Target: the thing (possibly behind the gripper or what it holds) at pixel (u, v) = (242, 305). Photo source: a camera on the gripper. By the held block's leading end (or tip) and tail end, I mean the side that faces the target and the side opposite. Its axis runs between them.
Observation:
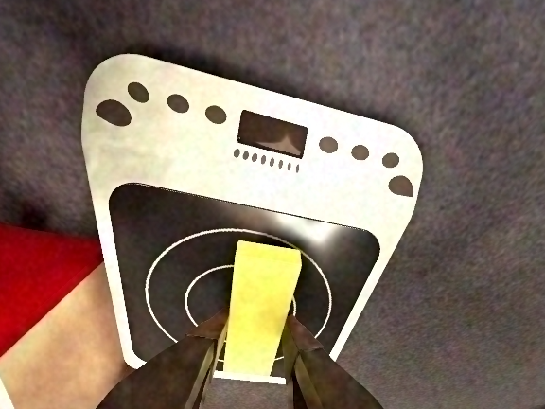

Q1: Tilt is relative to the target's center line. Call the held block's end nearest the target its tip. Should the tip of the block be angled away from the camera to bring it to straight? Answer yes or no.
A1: yes
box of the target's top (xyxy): [82, 135, 413, 388]
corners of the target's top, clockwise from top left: (82, 135), (413, 210), (319, 388), (127, 369)
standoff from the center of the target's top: 14.9 mm
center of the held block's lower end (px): (257, 310)
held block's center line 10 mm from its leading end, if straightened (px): (256, 325)

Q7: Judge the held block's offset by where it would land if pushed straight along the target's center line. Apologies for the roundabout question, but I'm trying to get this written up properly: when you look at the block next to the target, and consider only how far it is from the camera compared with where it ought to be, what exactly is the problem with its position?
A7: It's too close to the camera

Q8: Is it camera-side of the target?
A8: Yes.

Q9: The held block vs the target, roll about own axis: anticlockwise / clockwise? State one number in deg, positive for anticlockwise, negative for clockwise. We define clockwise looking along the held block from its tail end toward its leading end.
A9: 1.3

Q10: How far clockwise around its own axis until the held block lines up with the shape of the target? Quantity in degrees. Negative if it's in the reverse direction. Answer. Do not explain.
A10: 1.3
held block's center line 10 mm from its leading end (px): (256, 325)
